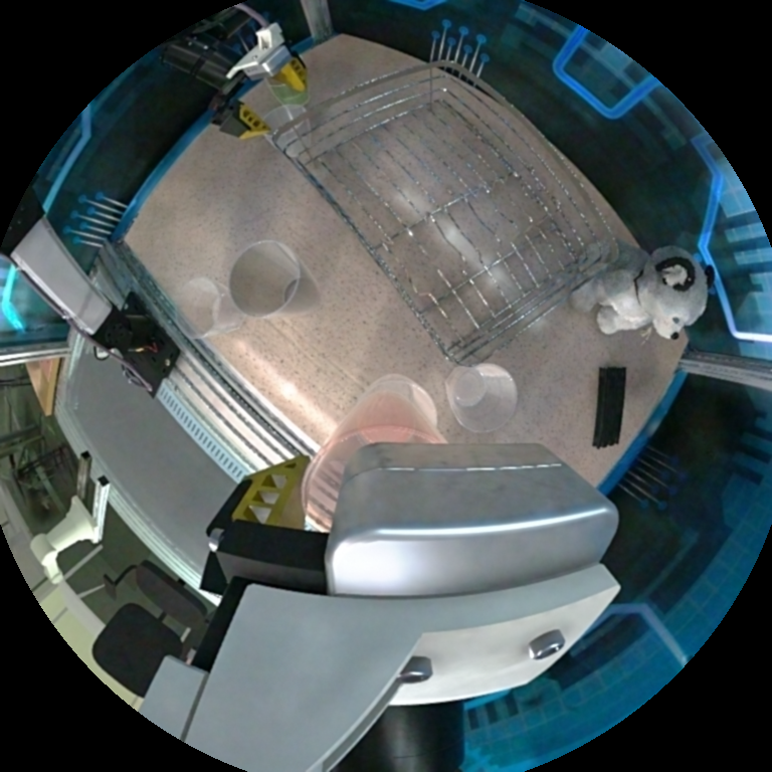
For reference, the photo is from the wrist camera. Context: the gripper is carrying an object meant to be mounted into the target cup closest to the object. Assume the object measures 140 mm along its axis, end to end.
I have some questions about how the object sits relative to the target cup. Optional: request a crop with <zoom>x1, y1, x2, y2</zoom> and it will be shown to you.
<zoom>300, 320, 460, 480</zoom>
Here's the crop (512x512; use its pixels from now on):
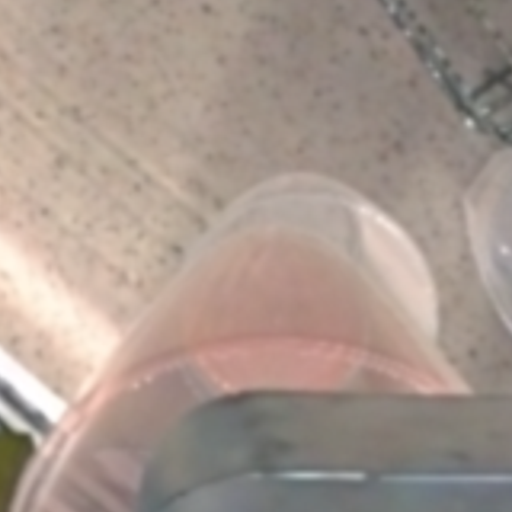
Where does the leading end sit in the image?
(274, 320)
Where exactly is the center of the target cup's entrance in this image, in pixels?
(304, 324)
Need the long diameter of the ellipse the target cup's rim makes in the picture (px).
255 px
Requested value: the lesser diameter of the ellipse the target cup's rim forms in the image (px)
242 px
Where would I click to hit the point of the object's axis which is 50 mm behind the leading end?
(274, 382)
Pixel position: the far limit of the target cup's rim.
(305, 441)
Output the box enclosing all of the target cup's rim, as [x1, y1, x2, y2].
[178, 198, 431, 440]
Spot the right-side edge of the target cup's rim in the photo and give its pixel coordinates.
(432, 321)
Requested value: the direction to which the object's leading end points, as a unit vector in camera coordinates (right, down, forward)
[0.00, -0.18, 0.98]
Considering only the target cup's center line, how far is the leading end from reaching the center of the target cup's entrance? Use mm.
Can't tell exactly from this far: roughly 0 to 24 mm. A closer look would help.
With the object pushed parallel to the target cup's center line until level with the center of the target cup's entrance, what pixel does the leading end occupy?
(274, 312)
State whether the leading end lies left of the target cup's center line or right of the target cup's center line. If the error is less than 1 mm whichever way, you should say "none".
Left
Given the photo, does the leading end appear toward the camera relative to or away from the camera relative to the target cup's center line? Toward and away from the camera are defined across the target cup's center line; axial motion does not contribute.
Toward
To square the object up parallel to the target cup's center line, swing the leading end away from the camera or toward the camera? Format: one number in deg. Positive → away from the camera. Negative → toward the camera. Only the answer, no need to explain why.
1
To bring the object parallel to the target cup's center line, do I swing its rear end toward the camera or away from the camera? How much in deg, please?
Toward, 1 degree
